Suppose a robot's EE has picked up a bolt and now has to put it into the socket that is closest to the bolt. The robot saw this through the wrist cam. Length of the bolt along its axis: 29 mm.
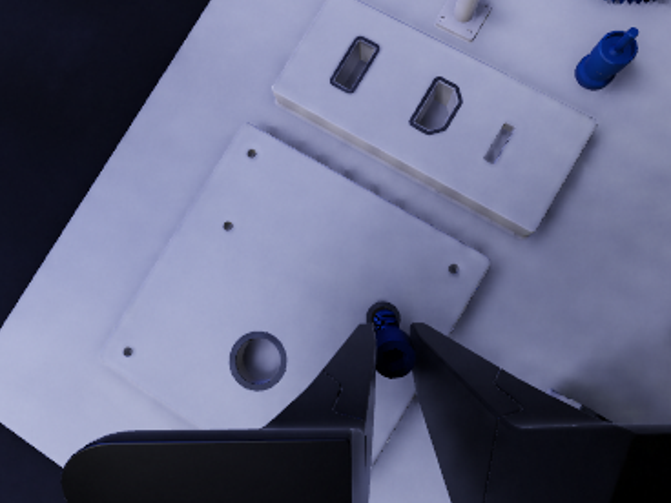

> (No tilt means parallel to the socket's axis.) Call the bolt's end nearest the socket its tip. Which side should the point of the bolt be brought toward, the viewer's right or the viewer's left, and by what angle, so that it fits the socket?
The viewer's right, 3°
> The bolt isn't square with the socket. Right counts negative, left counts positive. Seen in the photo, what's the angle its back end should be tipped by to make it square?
3°
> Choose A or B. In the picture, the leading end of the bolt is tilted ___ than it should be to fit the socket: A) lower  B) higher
B
